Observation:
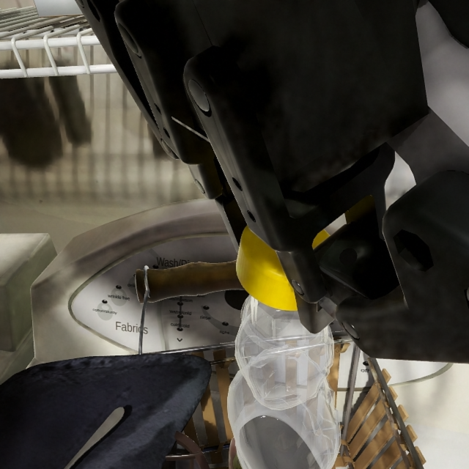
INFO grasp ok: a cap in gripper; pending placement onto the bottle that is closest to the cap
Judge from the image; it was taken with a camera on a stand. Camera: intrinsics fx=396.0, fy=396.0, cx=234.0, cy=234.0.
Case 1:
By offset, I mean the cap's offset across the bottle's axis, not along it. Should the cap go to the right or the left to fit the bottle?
It should go to the right.
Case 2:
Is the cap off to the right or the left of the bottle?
It's off to the left.
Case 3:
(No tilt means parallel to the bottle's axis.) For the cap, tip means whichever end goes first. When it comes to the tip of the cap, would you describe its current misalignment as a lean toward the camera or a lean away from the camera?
Away
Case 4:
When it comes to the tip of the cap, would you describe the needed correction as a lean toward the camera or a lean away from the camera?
Toward
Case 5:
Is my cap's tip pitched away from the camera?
Yes.
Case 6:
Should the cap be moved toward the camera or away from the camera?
toward the camera
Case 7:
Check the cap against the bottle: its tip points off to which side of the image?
Left
